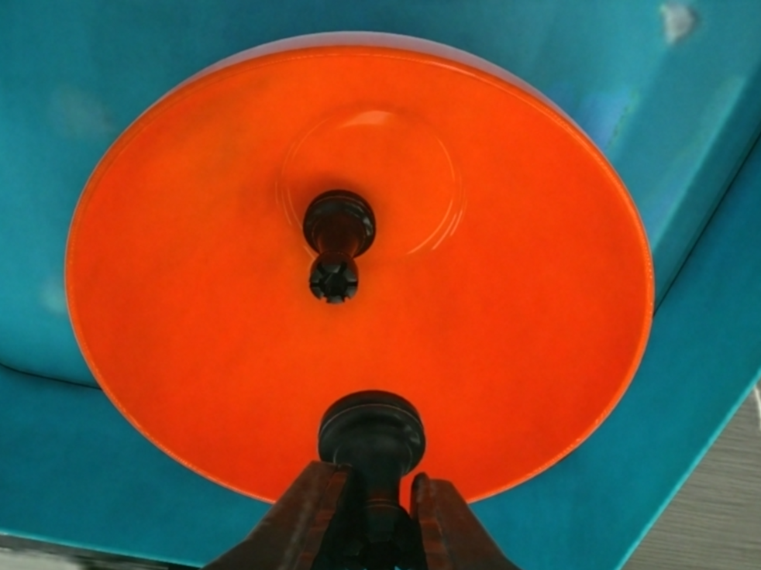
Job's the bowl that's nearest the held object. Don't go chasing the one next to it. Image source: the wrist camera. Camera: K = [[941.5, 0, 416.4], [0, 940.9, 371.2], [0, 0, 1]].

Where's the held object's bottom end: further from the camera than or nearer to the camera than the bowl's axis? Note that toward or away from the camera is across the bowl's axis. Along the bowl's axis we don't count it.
nearer

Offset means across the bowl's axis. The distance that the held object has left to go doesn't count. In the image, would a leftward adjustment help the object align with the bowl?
Yes

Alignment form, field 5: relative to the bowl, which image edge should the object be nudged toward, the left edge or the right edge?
Left edge

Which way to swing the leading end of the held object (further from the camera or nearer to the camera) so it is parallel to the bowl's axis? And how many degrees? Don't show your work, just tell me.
nearer, 1°
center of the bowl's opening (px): (361, 330)
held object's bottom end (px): (370, 426)
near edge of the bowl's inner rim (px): (376, 57)
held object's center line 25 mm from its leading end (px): (379, 544)
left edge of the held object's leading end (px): (318, 426)
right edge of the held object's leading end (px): (422, 426)
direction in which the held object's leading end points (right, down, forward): [-0.09, -0.64, 0.76]
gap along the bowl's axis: 33 mm
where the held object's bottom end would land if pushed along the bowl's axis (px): (376, 306)
